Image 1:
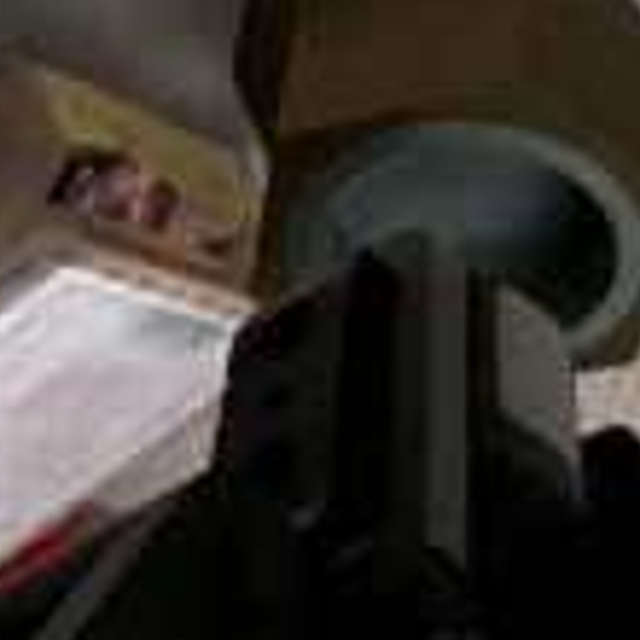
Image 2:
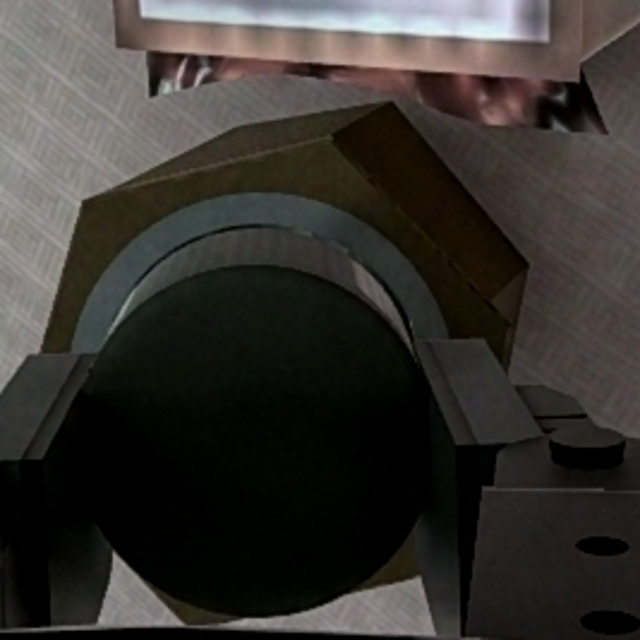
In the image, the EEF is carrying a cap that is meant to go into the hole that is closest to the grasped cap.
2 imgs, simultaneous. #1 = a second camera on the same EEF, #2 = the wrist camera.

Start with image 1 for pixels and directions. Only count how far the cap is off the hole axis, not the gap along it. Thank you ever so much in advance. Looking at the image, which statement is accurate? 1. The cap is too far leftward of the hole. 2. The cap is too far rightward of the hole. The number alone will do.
1
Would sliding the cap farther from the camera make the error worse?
Yes
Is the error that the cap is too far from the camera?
Yes
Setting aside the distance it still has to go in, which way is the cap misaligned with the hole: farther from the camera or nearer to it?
Farther
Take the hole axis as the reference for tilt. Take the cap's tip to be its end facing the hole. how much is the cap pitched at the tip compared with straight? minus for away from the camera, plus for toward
-3°
